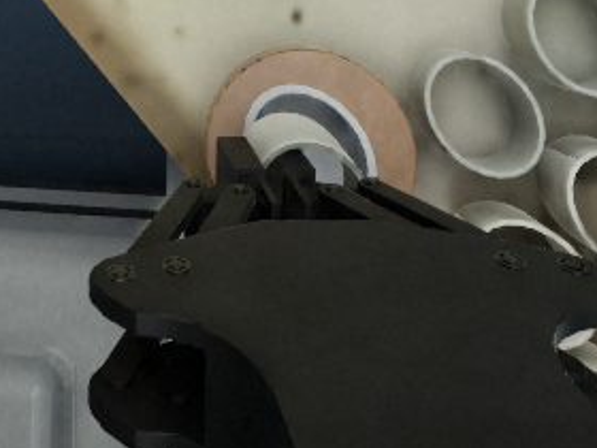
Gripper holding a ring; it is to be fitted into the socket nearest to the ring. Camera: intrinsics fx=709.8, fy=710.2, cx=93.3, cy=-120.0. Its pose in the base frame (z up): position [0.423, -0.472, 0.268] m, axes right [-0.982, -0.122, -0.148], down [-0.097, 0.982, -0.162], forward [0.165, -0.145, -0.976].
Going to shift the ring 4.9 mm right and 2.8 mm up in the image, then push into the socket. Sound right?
Not yet. Swing the ring's back end 9.3° left and 14.8° up in the image, pivoting on its leading end. Then make that move, and push it straight in.
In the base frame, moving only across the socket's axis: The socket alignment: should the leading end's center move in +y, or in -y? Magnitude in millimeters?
-y, 3.4 mm
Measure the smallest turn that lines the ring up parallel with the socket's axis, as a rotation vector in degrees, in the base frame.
[14, 11, 0]
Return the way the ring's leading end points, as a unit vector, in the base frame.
[0.19, -0.23, -0.95]
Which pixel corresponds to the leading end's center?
x=293, y=167
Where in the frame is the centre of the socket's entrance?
x=309, y=153
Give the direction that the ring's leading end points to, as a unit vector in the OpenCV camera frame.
[-0.02, -0.09, 1.00]
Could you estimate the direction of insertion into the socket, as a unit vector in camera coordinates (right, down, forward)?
[0.15, 0.16, 0.98]
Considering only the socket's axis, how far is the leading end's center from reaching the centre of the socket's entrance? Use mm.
Can't tell exactly from nearly end-on: roughly 0 to 18 mm. A look from the side would settle it.
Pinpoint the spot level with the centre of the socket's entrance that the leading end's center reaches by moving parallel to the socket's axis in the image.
x=291, y=163
